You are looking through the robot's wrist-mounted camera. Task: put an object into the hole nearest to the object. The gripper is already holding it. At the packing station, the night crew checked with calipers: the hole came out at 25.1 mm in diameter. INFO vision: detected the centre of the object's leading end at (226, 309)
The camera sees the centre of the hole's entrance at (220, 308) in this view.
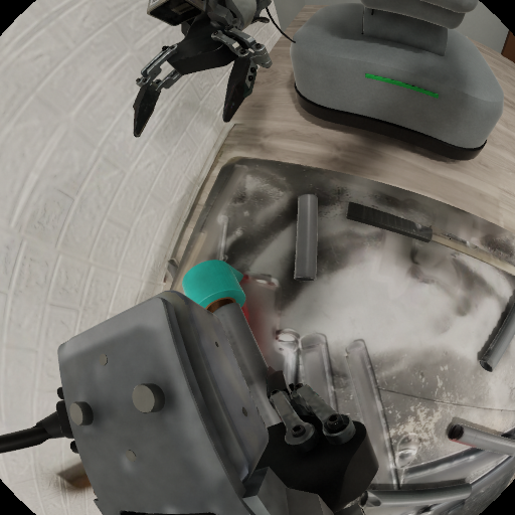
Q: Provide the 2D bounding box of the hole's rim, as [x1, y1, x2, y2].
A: [206, 298, 233, 316]
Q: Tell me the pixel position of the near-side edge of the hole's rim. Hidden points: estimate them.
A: (216, 301)
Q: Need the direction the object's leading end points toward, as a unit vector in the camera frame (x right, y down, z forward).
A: [-0.40, -0.79, 0.47]
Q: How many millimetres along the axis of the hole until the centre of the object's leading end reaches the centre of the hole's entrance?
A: 4.1 mm
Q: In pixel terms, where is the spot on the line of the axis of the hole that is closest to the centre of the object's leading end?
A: (221, 311)
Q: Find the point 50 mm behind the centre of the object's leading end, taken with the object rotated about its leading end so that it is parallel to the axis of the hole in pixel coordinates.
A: (252, 361)
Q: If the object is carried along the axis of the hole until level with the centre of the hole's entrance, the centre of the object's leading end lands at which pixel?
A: (224, 305)
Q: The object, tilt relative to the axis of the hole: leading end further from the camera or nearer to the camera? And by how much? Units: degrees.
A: Nearer, 9°
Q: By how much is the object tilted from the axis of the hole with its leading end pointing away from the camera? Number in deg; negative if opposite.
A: -9
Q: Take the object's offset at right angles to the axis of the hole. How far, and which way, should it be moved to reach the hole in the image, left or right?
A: 4.3 mm left
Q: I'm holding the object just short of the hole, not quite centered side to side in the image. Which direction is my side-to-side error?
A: Rightward.
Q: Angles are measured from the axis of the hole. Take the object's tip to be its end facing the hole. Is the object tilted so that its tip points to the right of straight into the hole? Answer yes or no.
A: yes
